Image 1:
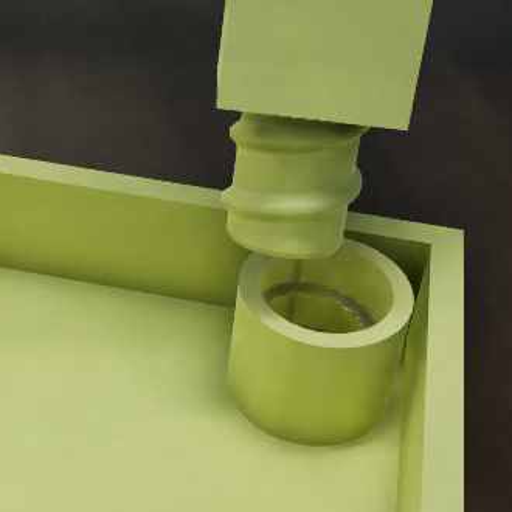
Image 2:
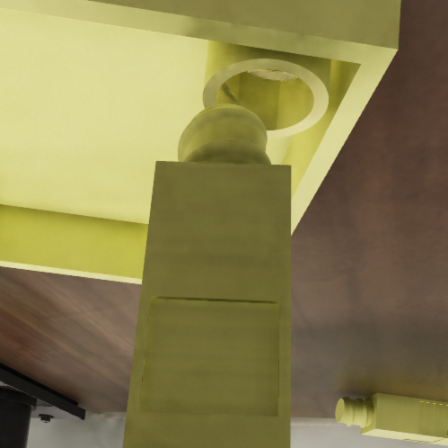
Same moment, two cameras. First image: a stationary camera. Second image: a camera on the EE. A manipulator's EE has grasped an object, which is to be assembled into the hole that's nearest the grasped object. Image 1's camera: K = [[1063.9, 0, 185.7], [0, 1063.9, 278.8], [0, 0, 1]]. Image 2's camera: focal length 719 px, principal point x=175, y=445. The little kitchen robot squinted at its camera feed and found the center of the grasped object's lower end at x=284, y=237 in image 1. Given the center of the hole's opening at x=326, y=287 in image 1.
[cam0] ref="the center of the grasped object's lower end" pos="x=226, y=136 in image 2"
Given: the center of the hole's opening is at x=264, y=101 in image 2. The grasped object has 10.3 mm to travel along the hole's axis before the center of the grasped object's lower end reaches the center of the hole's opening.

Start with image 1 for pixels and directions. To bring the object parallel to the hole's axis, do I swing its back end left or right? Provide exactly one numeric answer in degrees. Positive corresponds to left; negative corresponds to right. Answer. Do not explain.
0
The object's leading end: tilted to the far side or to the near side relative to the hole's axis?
Near side
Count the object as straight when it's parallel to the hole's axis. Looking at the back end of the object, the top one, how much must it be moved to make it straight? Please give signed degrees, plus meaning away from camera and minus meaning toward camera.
-17°
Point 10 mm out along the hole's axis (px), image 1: x=334, y=244
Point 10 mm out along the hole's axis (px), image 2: x=261, y=137
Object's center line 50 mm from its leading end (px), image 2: x=217, y=295
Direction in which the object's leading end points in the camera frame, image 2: [0.07, -0.90, 0.44]
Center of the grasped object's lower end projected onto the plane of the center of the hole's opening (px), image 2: x=230, y=99
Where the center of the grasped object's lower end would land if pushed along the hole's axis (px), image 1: x=277, y=282
